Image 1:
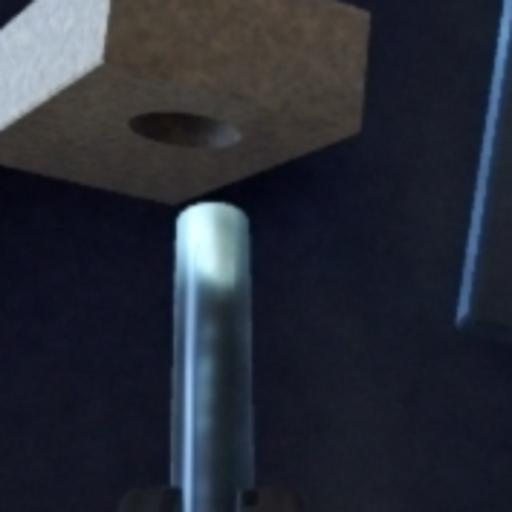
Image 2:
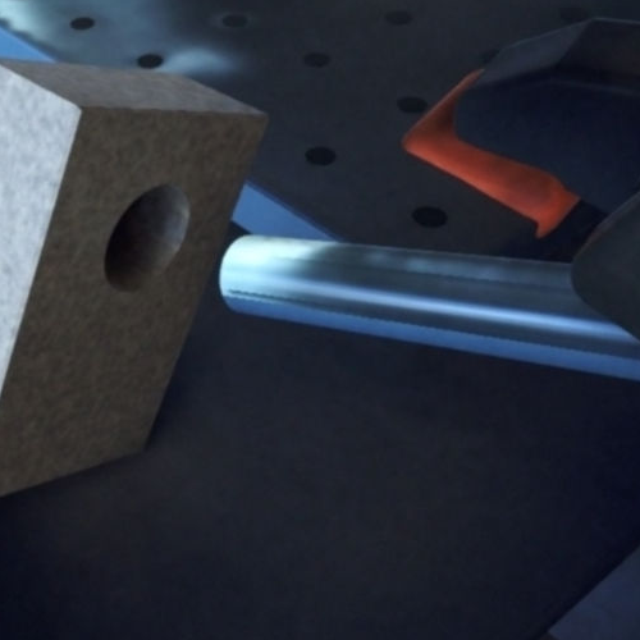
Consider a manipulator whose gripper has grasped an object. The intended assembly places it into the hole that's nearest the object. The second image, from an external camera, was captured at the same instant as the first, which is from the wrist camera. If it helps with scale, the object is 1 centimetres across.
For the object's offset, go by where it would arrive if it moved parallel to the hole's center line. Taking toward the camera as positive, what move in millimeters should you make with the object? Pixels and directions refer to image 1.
2.0 mm
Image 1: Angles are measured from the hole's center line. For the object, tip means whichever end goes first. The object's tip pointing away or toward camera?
away
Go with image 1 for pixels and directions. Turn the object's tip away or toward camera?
toward
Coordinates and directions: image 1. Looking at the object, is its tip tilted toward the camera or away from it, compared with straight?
away
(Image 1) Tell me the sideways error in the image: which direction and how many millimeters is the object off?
Right, 5.3 mm
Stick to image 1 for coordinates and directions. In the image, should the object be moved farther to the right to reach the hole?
No
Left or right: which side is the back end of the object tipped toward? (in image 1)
Right
